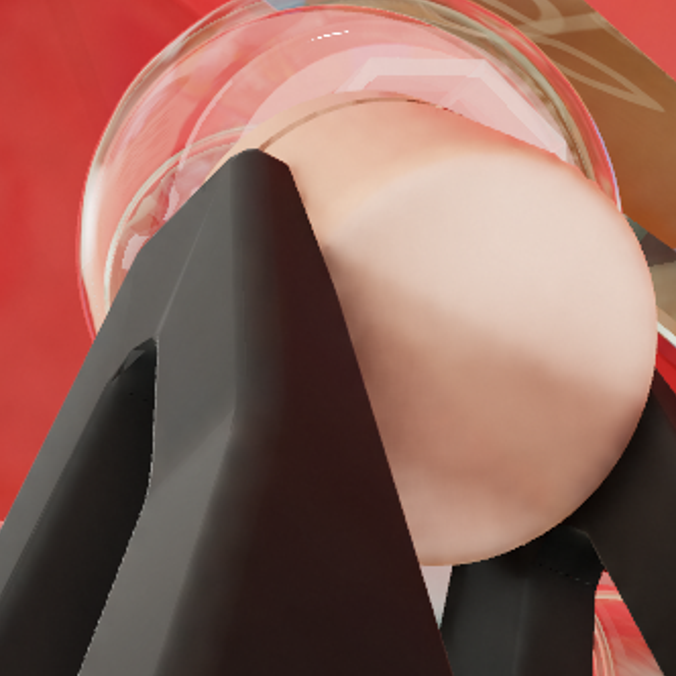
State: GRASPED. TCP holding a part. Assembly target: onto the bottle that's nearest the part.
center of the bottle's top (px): (428, 197)
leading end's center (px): (356, 285)
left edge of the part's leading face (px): (165, 299)
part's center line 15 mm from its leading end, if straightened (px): (381, 275)

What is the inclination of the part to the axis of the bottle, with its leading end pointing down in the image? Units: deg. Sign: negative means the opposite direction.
-17

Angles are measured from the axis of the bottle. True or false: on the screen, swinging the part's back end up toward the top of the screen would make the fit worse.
False

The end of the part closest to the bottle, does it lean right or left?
It leans left.

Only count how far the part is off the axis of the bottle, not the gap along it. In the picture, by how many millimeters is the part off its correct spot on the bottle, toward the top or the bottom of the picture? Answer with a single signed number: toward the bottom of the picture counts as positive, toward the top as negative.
+7.4 mm

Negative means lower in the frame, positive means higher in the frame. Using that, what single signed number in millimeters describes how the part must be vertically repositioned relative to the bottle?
+7.4 mm

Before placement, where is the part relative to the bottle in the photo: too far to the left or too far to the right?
It's too far to the left.

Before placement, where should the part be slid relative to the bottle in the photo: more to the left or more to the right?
It should be slid more to the right.
